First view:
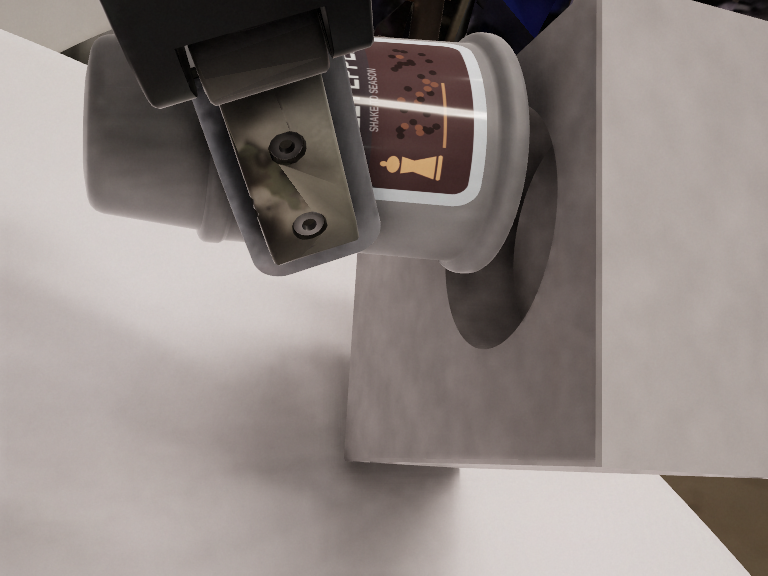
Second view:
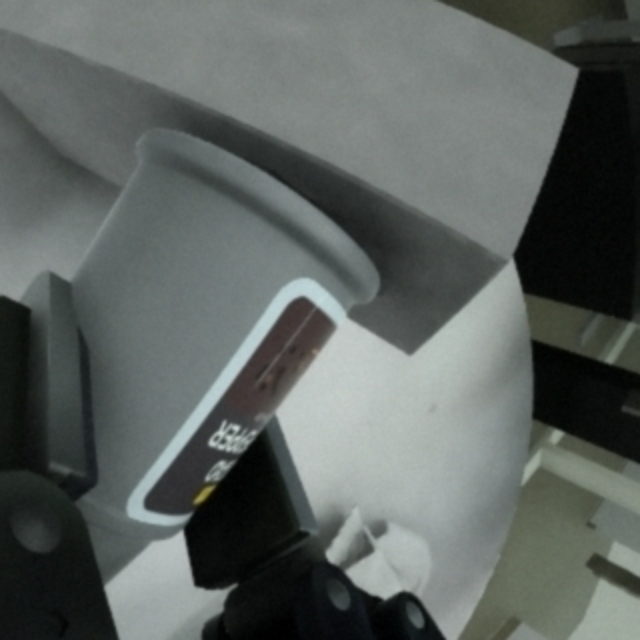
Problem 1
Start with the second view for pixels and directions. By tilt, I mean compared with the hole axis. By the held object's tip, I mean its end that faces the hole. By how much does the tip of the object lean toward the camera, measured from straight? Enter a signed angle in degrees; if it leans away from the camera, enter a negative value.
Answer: 6°

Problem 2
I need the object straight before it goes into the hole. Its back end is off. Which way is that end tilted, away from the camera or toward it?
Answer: Away from the camera.

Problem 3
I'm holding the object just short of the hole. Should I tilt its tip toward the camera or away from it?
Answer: Away from the camera.

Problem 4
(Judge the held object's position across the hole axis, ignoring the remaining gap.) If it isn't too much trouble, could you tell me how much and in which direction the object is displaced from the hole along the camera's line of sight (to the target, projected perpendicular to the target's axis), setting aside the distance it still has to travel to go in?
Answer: 13.1 mm toward the camera

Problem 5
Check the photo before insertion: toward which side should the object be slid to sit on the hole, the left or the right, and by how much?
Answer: The right, 5.0 mm

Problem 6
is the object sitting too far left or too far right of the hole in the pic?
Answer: too far left
